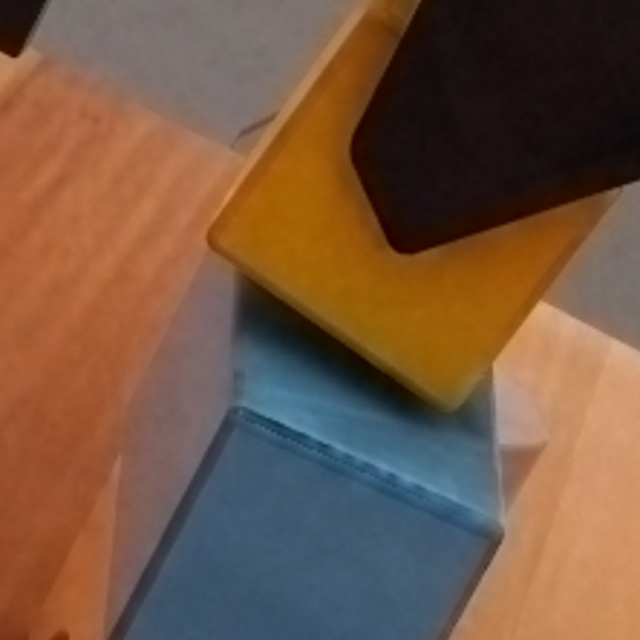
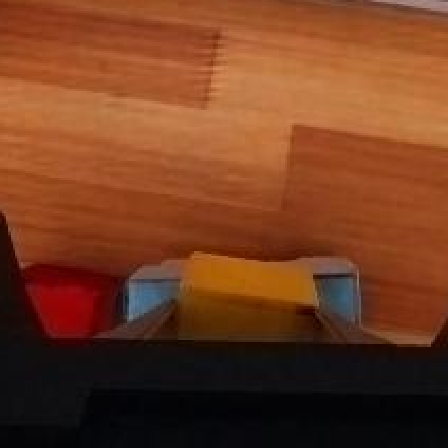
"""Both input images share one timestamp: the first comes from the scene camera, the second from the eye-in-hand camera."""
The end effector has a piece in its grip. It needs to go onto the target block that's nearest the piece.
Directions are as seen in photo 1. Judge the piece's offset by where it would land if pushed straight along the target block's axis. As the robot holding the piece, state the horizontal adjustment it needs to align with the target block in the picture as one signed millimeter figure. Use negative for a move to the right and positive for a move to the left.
-5 mm

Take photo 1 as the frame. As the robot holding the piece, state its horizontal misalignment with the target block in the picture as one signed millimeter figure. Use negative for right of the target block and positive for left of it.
+5 mm

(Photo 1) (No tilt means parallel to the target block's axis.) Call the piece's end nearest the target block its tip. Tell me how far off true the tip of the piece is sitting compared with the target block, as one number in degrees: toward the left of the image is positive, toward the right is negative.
8.2°

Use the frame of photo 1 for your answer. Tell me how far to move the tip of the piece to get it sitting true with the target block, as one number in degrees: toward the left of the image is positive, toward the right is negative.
-8.2°

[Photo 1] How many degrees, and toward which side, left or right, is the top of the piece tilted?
8.2 degrees, right

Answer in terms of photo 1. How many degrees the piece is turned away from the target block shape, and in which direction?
9.1° clockwise
